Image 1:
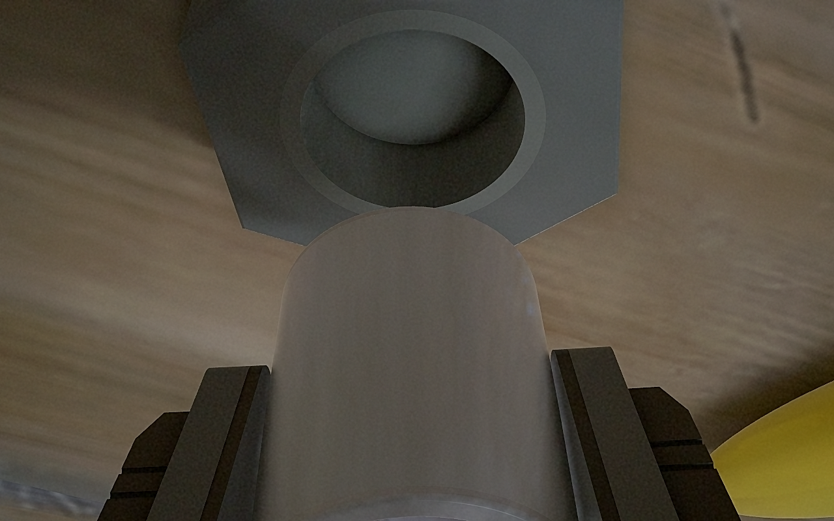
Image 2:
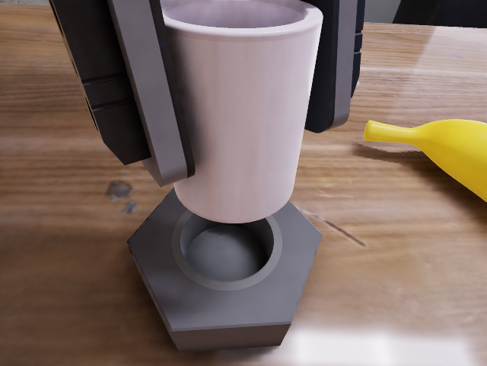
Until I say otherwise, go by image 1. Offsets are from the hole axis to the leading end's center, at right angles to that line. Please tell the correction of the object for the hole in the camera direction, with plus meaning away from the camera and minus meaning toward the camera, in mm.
-3 mm

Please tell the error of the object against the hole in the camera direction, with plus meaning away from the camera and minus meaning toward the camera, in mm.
+3 mm

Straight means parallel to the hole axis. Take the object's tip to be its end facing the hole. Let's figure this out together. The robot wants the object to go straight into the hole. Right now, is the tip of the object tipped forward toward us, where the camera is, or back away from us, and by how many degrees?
Back away from us, 7 degrees.

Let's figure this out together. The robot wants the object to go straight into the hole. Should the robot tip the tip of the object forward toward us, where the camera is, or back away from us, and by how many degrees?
Forward toward us, 7 degrees.

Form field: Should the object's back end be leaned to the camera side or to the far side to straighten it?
The back end should be leaned 7° to the far side.
